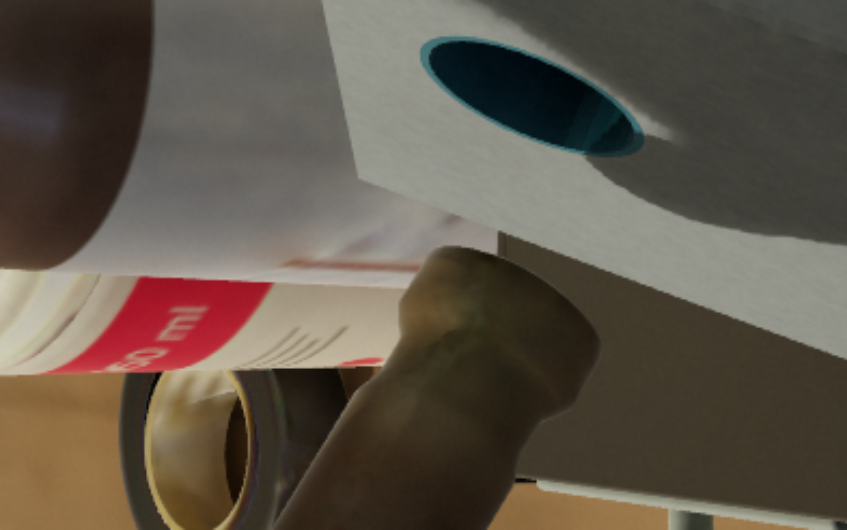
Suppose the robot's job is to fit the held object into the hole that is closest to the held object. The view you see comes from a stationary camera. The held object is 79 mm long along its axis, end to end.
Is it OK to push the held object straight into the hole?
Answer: Not yet. Tilt the held object's rear end 6.4 deg right and 5.9 deg away from the camera, pivoting on its leading end. Move the held object 4.5 mm left and 7.6 mm toward the camera. Then guide it straight in.
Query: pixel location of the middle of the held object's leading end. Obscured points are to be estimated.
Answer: (520, 294)
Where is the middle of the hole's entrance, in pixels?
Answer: (531, 97)
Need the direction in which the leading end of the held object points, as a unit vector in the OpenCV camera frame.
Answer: [0.45, -0.77, 0.45]
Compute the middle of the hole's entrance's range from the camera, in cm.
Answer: 28.9 cm
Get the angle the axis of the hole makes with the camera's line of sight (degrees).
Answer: 72.1 deg
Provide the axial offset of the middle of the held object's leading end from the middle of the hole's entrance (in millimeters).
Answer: 10.9 mm
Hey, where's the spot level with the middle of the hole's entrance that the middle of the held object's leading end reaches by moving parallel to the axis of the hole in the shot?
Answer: (578, 154)
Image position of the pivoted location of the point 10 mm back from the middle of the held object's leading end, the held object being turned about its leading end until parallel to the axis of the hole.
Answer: (466, 425)
